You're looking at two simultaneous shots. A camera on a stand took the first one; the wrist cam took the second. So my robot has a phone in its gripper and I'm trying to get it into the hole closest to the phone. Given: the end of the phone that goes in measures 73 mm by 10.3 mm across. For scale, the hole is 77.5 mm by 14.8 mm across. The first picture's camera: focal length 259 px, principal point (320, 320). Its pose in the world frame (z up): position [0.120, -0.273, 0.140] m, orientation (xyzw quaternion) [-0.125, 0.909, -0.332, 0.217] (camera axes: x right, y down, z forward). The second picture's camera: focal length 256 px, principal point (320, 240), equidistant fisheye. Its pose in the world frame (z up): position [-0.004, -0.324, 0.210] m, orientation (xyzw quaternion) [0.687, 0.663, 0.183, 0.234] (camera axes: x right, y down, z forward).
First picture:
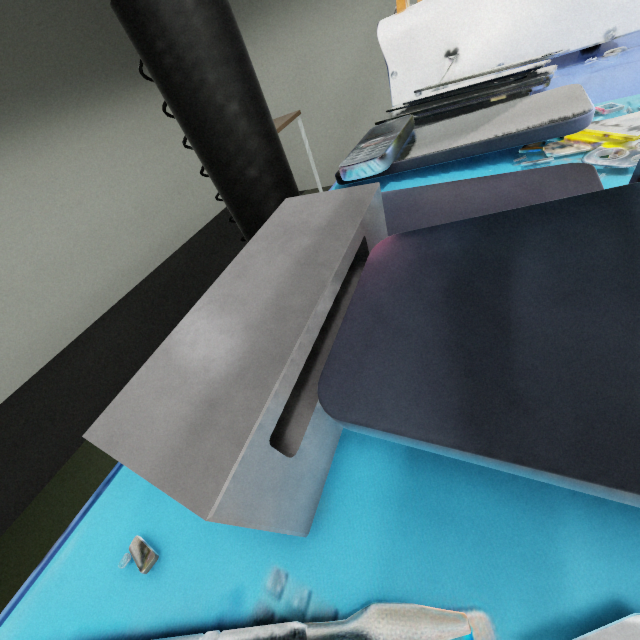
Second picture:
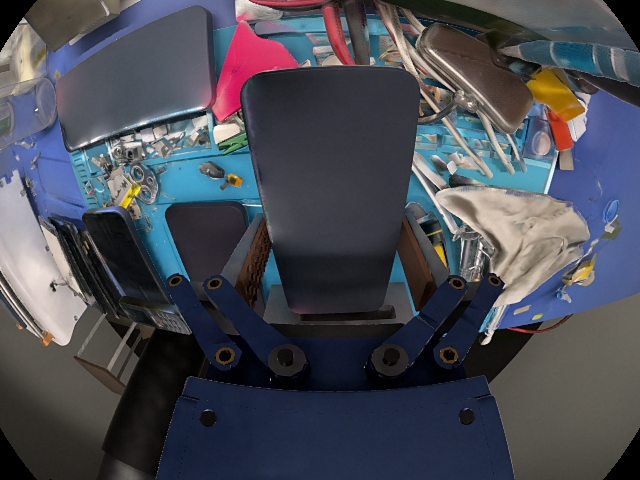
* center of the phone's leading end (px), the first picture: (352, 314)
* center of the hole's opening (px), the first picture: (336, 326)
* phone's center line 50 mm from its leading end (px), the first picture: (546, 307)
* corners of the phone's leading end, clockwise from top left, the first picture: (371, 244), (379, 264), (327, 407), (311, 392)
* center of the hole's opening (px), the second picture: (347, 313)
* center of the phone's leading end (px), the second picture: (335, 308)
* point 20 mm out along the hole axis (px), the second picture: (347, 296)
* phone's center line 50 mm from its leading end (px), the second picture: (335, 267)
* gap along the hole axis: 0.002 m
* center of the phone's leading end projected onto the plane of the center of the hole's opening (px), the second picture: (336, 309)
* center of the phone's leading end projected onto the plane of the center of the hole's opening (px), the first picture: (347, 313)

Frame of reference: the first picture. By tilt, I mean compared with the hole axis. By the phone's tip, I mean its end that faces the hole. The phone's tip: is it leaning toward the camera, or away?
away

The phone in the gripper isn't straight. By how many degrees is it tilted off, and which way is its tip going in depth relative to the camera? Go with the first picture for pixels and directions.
7°, tip away from the camera

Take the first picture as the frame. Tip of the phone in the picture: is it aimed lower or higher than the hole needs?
lower

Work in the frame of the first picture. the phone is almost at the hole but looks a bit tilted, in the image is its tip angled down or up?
its tip is angled down.

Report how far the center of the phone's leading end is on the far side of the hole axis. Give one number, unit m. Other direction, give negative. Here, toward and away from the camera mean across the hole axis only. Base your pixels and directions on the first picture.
0.009

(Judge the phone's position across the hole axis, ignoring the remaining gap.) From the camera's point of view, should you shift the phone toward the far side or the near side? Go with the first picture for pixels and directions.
The near side

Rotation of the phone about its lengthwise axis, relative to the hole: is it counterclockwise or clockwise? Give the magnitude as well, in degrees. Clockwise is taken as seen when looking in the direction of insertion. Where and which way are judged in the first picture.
counterclockwise, 1°

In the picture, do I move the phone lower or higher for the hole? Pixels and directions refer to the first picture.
Move it lower in the picture.

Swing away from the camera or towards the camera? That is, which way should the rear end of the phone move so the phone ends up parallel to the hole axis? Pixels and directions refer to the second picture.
away

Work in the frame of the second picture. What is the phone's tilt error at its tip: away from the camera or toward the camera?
The tip is off by 9° away from the camera.

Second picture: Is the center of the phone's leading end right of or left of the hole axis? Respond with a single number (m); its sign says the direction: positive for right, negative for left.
-0.009

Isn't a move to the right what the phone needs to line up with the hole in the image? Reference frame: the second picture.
Yes
